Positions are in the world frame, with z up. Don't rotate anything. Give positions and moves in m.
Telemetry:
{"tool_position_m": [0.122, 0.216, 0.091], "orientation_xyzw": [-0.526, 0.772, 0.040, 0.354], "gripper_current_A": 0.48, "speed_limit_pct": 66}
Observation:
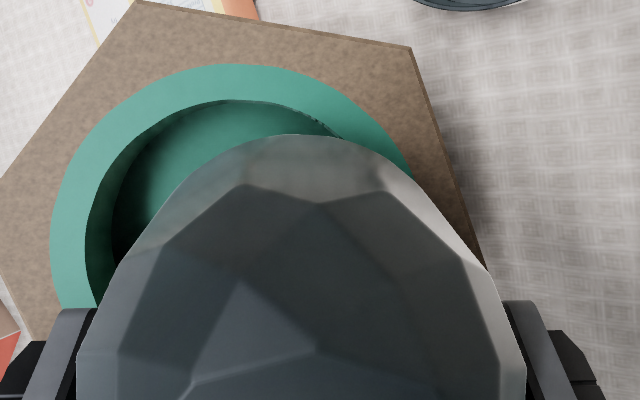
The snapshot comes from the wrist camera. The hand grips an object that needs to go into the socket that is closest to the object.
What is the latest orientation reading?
[-0.526, 0.772, 0.040, 0.354]
